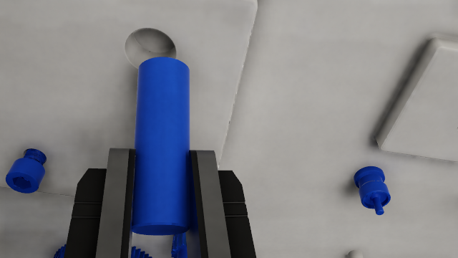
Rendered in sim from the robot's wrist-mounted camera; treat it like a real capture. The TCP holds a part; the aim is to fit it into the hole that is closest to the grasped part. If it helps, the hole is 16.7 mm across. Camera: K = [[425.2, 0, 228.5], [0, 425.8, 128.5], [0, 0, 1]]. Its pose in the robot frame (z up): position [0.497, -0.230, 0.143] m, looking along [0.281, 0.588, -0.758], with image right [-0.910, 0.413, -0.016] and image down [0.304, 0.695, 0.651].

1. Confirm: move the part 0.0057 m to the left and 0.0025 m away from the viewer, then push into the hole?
No. Swing the part's rear end 11.0 degrees to the left and 23.2 degrees toward the viewer, pivoting on its leading end. Then make that move, and guide it straight in.
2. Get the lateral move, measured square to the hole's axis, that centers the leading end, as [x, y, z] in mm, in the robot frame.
[5.9, -2.1, 0.0]
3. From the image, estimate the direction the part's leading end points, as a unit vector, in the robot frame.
[-0.13, -0.41, -0.90]
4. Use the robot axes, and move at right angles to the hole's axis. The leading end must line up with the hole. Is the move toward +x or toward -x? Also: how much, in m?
0.0059 m +x
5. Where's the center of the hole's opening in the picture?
[150, 51]
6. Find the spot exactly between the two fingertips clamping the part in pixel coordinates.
[161, 189]
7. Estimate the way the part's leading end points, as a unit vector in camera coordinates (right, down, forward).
[-0.04, -0.91, 0.41]
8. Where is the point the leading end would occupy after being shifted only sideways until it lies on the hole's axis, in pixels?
[144, 71]
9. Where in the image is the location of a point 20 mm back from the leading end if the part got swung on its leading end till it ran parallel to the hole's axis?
[154, 110]
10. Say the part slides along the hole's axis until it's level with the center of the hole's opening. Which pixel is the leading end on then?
[169, 50]
